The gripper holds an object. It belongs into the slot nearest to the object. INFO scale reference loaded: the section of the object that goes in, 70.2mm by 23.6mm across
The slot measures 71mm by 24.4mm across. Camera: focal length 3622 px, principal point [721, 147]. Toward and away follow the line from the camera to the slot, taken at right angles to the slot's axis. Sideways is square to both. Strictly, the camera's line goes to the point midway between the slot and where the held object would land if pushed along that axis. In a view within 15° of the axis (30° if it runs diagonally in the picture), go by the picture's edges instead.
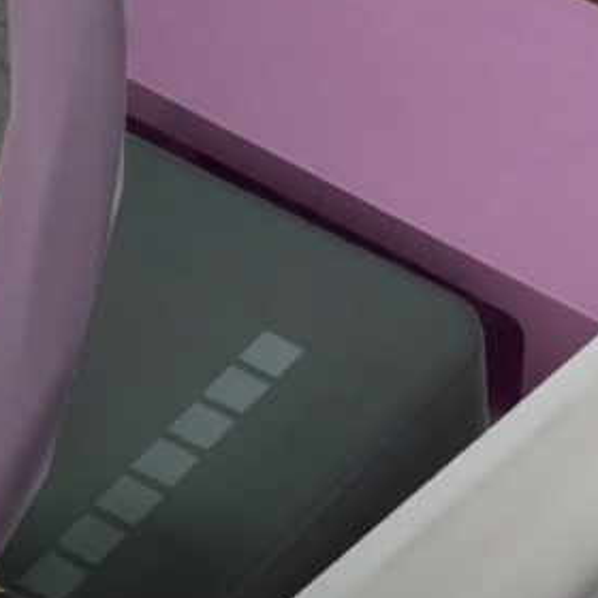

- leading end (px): [296, 265]
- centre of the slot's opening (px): [304, 277]
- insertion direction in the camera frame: [0.55, -0.48, 0.68]
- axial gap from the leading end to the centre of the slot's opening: 0.17 cm
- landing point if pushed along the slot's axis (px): [305, 259]
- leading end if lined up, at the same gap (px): [296, 283]
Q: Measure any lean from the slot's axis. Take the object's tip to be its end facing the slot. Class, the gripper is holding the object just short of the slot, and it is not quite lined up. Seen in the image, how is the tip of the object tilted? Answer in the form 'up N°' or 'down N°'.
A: up 5°
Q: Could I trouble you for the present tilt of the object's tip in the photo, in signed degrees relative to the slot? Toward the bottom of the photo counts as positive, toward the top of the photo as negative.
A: -5°
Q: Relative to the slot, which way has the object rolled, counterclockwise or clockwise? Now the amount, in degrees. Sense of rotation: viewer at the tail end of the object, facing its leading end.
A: counterclockwise, 1 deg
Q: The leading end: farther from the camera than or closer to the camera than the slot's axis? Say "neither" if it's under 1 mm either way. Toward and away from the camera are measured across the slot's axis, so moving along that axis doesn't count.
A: closer
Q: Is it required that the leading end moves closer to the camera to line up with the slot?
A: no
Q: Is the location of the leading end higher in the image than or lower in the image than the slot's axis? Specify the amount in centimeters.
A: higher, 0.18 cm
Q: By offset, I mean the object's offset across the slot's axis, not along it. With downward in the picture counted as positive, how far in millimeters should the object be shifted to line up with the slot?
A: +1.8 mm
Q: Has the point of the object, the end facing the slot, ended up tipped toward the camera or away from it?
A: Toward the camera
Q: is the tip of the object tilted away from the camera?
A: no
